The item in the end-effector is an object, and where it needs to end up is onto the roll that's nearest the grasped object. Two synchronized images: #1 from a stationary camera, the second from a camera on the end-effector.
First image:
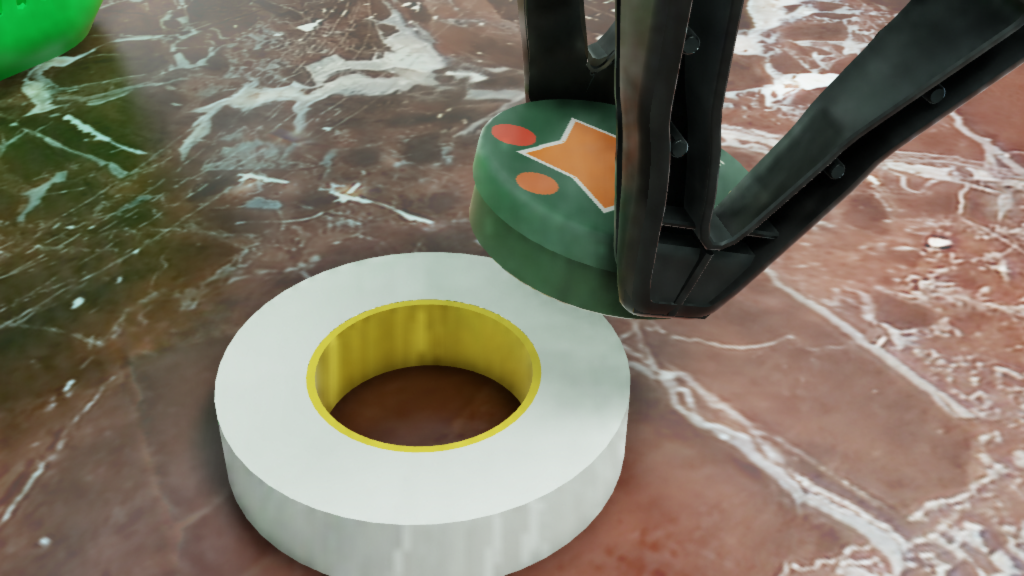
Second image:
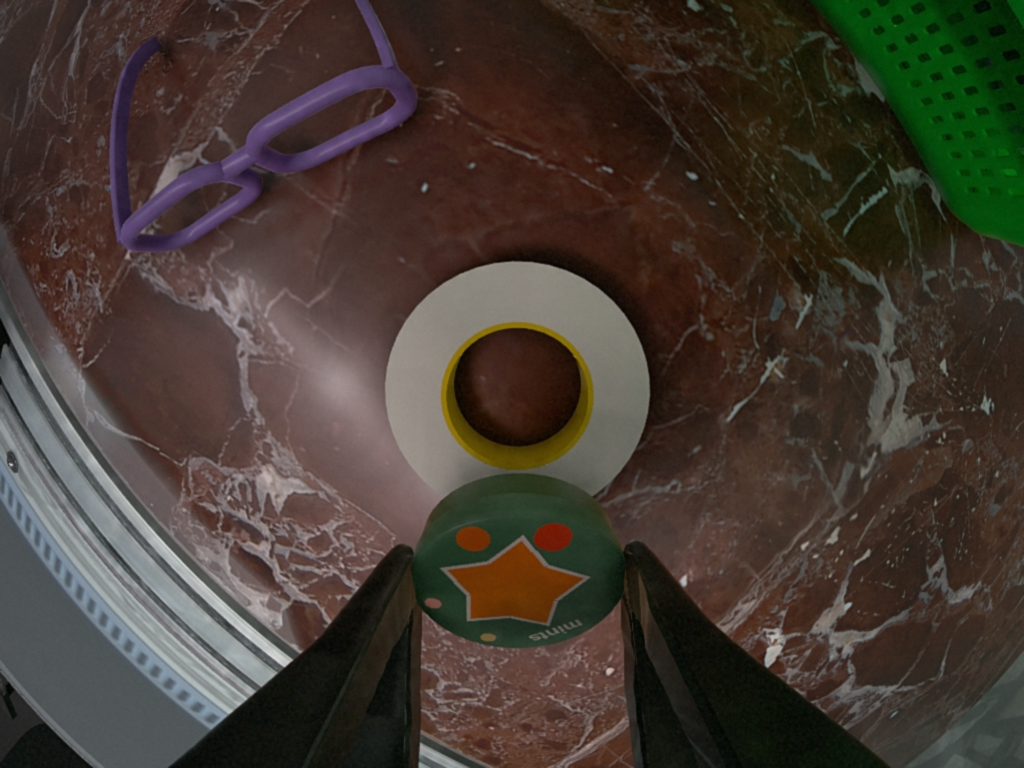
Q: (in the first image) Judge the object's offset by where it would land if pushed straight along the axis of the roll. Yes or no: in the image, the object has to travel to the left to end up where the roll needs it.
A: Yes
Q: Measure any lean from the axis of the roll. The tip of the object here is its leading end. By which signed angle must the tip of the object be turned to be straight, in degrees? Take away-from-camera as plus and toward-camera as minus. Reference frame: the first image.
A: +3.6°
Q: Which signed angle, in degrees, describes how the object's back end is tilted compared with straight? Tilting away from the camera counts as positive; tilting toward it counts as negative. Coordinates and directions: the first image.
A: +3.6°
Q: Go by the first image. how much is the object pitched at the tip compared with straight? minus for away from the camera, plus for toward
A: +3.6°
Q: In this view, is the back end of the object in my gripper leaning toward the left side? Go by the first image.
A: No
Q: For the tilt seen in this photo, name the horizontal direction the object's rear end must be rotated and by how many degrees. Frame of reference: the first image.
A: Left, 11.8°
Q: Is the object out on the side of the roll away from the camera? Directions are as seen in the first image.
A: Yes
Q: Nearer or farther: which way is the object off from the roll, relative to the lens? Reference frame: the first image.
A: Farther
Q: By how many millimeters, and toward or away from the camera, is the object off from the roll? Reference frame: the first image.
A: 7 mm away from the camera.
